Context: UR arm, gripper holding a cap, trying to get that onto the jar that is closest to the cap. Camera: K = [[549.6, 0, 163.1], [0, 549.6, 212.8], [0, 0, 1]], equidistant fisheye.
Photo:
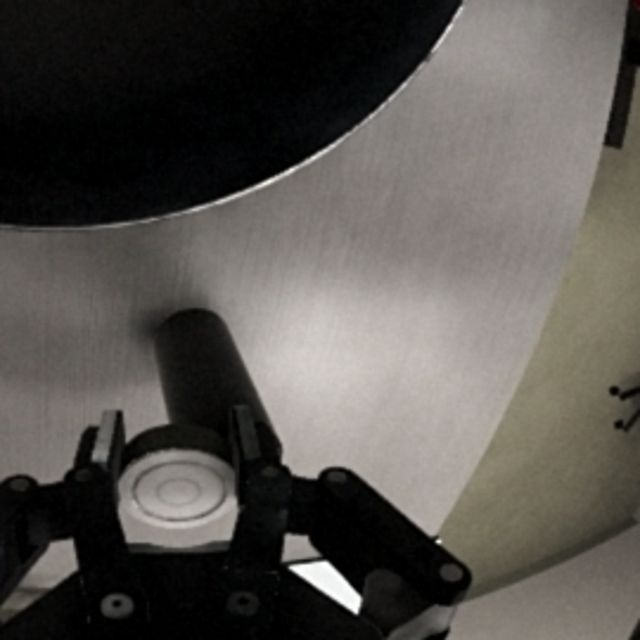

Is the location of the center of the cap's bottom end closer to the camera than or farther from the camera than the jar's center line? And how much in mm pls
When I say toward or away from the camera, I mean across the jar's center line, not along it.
closer, 18.8 mm

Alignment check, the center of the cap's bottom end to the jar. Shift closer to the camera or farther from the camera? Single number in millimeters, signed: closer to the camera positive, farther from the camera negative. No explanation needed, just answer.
-18.8

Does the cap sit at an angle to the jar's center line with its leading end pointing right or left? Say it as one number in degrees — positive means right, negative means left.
7

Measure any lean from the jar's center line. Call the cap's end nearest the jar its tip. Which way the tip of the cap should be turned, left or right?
It should be turned to the left.

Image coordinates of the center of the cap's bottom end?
(177, 465)

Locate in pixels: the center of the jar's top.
(232, 464)

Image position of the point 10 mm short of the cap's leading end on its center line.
(178, 486)

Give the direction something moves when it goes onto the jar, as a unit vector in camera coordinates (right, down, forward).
[-0.13, -0.35, 0.93]

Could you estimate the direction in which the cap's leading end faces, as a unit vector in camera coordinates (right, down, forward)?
[-0.01, -0.36, 0.93]

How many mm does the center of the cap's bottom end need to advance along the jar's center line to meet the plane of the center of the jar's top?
9.9 mm

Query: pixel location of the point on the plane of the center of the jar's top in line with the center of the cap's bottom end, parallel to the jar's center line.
(173, 446)

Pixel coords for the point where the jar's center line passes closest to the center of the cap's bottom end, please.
(238, 483)
